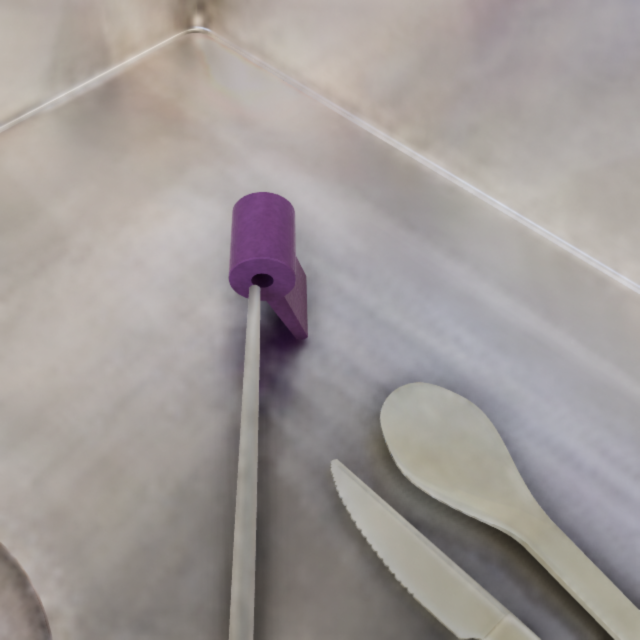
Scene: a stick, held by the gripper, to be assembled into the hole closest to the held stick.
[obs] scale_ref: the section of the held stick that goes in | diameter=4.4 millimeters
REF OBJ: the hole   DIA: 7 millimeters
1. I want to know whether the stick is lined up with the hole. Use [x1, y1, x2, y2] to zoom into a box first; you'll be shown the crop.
[210, 250, 320, 360]
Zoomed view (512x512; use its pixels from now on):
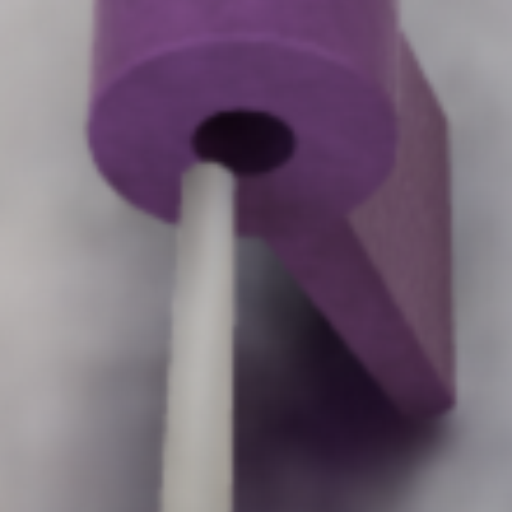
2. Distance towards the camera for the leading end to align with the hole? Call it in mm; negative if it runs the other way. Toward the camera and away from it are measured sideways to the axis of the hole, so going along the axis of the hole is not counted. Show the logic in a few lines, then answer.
Leading end at [209, 171], hole at [244, 142]
Gap along the axis ≈ 1.1 mm
Pushed straight in, it lands at [209, 158]
Its miss has a component of 17.1 px farther from the camera
Scale that way ≈ 9.27 px/mm
Offset = 17.1 / 9.27 = 1.8 mm
Answer: +1.8
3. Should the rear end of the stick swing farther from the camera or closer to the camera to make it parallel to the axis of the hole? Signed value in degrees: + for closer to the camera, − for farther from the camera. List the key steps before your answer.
If it were straight, the stick would be seen about 51° from end-on
It's seen about 56° from end-on
Its rear end leans 56 - 51 = 5° farther from the camera, so its leading end points closer to the camera
Answer: +5
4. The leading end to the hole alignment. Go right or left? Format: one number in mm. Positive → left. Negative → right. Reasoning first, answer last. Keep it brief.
Leading end at [209, 171], hole at [244, 142]
Gap along the axis ≈ 1.1 mm
Pushed straight in, it lands at [209, 158]
Its miss has a component of 34.3 px left
Scale that way ≈ 14.77 px/mm
Offset = 34.3 / 14.77 = 2.3 mm
Answer: -2.3
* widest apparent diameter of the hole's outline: 104 px
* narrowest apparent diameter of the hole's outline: 65 px
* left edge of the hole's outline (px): [191, 141]
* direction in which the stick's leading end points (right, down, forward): [-0.02, -0.86, 0.51]
